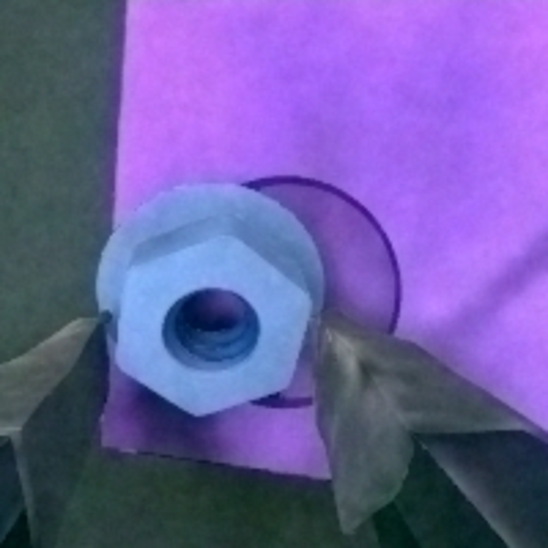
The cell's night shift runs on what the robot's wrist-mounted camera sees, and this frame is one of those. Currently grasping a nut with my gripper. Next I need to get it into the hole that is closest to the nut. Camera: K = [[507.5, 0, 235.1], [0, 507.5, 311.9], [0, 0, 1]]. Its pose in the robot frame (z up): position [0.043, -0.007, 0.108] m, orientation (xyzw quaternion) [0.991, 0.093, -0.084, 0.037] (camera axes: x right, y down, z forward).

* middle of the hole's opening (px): x=280, y=293
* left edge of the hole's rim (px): x=168, y=293
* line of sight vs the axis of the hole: 5°
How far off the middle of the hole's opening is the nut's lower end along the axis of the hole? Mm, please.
Can't tell exactly when looking along the axis: about 7 to 18 mm. A side view would help.
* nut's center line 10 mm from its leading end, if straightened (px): x=195, y=295
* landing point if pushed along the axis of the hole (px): x=223, y=292
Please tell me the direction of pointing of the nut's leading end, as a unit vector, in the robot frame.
[-0.27, 0.36, -0.89]
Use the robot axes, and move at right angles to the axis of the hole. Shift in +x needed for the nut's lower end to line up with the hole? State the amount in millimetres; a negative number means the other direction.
9
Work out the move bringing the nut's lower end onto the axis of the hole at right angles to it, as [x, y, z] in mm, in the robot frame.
[9.5, 1.6, 0.0]
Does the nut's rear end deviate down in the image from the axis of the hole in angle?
yes
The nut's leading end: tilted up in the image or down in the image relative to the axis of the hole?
up
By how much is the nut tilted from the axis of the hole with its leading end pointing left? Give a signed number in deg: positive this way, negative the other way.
12
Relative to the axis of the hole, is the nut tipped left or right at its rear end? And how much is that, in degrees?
right, 12°
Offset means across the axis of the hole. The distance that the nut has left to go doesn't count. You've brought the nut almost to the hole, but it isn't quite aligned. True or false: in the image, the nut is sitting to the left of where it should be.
True
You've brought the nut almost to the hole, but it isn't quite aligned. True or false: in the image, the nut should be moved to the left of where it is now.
False
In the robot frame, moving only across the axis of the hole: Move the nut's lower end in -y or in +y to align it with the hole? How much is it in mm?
+y, 2 mm
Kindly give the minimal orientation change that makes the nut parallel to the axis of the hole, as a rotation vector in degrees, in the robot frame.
[-21, -16, 0]
